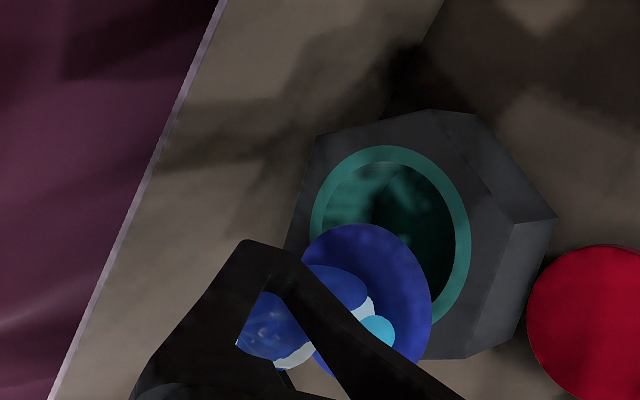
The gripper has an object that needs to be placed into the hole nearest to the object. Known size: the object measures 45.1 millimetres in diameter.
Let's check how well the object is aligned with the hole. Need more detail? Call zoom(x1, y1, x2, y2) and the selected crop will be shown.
zoom(190, 60, 530, 400)
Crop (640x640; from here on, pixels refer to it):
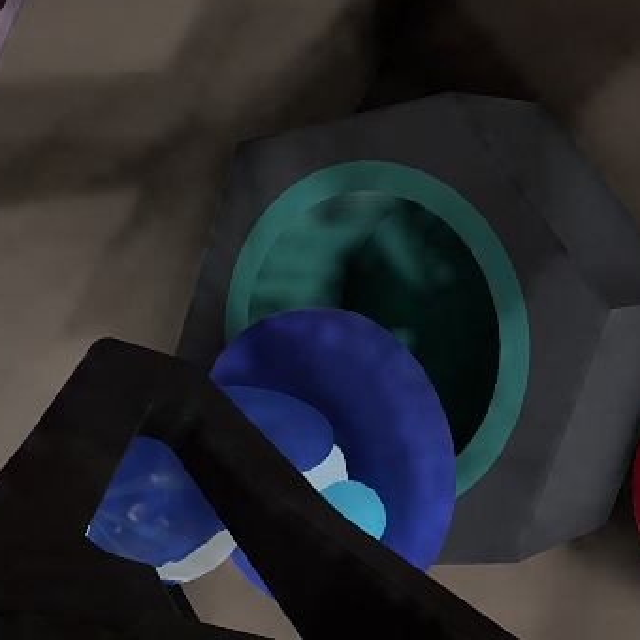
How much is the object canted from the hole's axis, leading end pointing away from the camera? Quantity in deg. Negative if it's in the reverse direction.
-5
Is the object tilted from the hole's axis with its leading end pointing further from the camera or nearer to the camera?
Nearer
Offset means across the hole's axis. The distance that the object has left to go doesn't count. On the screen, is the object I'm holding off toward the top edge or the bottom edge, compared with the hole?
bottom
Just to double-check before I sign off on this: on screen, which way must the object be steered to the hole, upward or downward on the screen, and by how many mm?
Upward, 16.6 mm
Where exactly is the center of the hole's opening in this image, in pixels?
(365, 340)
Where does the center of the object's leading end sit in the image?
(330, 457)
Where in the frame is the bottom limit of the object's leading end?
(360, 610)
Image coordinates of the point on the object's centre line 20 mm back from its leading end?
(239, 479)
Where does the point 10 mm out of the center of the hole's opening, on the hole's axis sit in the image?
(330, 344)
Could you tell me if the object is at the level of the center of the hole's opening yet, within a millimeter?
No
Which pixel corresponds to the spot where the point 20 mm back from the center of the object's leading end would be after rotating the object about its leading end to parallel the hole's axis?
(249, 478)
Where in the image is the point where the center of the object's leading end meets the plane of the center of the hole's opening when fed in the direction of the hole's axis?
(379, 445)
